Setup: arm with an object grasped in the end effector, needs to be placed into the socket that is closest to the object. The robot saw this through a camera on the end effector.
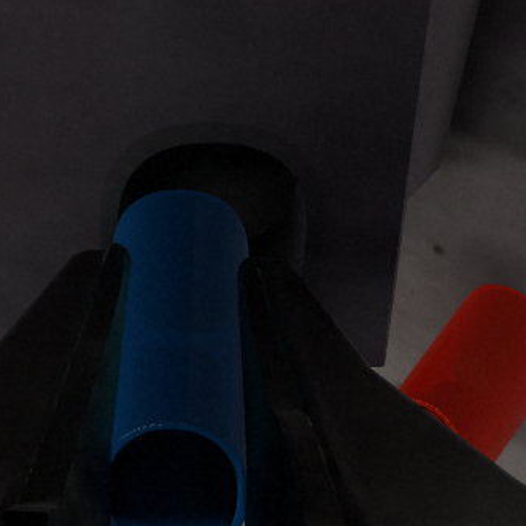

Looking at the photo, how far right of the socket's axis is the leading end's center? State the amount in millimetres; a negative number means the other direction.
-3.6
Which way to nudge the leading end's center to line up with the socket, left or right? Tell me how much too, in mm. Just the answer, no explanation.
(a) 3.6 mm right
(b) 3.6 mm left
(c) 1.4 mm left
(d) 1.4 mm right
a
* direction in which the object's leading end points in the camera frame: [0.00, -0.64, 0.77]
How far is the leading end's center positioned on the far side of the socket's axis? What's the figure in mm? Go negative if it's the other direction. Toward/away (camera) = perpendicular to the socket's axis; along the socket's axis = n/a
+3.9
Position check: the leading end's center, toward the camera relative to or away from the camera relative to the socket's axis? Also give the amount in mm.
away, 3.9 mm
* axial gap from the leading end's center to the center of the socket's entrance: 0.6 mm
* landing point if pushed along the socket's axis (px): (180, 265)
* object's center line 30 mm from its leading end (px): (173, 492)
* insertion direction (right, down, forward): [0.00, -0.65, 0.76]
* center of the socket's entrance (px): (211, 243)
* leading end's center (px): (180, 268)
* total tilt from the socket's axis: 0°
